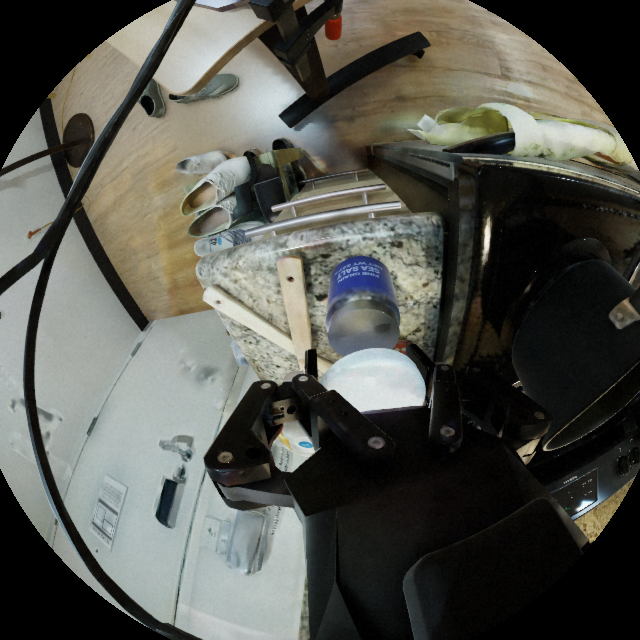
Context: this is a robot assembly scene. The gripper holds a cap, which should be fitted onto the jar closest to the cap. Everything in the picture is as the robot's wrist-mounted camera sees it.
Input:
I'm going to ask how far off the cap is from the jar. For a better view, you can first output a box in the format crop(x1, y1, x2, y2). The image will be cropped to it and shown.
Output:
crop(280, 260, 480, 460)
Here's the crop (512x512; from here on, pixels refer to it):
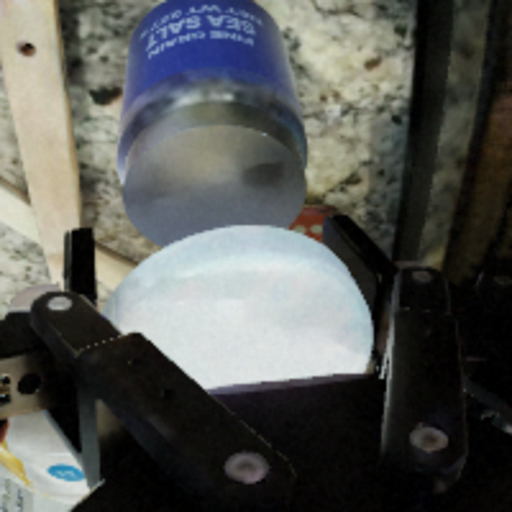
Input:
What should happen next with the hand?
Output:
Tilt the cap's back end 9 degrees left and 17 degrees away from the camera, pivoting on its leading end. Shift the cap 1.6 mm left and 9.5 mm away from the camera. Then push it straight on.
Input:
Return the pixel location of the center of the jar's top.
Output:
(215, 199)
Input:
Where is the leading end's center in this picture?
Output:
(229, 343)
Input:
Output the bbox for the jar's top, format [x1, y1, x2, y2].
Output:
[122, 125, 307, 258]
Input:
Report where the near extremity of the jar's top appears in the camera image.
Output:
(209, 125)
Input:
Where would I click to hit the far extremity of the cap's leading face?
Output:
(237, 430)
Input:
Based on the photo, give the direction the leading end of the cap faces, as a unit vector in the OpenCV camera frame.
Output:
[-0.03, -0.40, 0.92]
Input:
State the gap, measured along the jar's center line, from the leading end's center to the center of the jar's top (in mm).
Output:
58.1 mm
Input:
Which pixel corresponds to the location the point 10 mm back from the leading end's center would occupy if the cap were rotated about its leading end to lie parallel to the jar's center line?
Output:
(231, 380)
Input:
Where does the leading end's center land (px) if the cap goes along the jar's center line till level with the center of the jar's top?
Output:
(218, 176)
